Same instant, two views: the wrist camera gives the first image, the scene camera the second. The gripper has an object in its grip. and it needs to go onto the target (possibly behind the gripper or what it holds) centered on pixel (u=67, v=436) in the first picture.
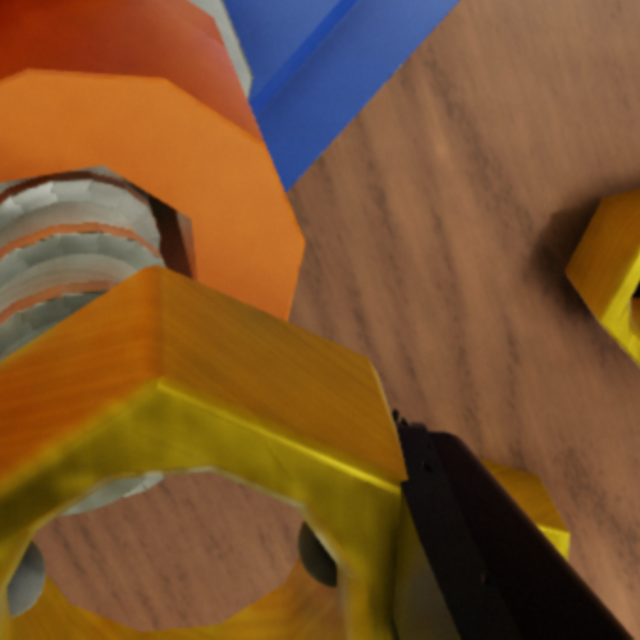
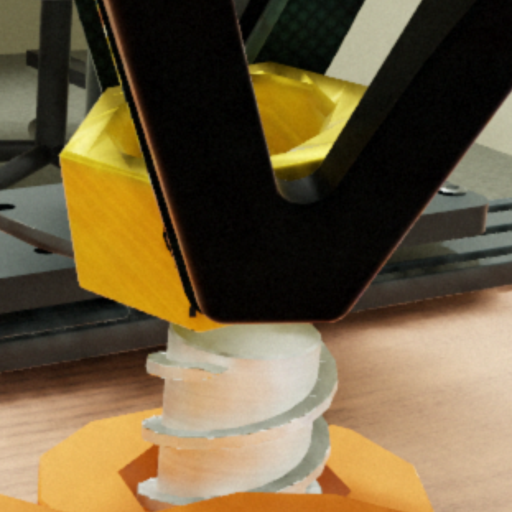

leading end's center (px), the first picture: (169, 486)
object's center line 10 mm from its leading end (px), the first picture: (172, 580)
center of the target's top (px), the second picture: (245, 328)
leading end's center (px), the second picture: (234, 255)
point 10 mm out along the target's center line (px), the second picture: (253, 237)
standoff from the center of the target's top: 0.0058 m
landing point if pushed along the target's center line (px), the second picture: (230, 306)
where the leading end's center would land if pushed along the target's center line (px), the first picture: (158, 427)
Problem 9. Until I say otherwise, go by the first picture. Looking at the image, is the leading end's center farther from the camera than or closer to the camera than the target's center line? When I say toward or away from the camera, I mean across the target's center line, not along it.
farther
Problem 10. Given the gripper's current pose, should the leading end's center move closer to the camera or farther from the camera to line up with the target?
closer
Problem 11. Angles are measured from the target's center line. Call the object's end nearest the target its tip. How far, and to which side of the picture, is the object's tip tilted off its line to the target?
6° to the right
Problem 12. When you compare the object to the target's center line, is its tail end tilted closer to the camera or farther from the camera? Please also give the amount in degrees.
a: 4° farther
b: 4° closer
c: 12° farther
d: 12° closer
d
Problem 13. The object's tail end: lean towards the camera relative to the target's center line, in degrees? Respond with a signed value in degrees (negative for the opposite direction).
+12
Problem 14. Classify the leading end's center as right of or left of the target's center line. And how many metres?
0.0067 m right
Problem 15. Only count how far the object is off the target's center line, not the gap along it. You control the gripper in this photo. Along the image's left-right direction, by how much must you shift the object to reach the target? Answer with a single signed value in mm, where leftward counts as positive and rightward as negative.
+6.7 mm
